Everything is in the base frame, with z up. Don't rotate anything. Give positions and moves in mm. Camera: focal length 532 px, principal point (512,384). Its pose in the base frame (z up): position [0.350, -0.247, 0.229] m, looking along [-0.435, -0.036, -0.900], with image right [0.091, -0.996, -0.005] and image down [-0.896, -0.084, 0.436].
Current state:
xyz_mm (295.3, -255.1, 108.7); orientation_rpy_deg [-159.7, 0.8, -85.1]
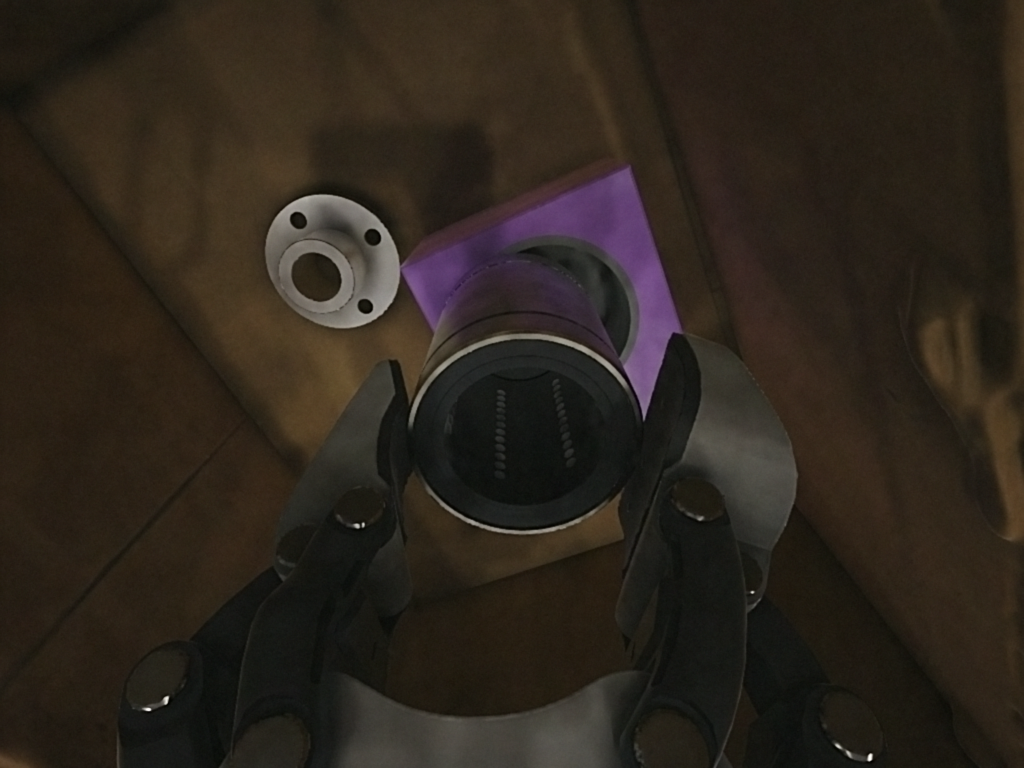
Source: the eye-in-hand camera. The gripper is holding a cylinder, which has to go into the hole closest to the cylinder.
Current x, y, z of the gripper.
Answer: (295.3, -255.1, 108.7)
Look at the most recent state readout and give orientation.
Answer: [-159.7, 0.8, -85.1]
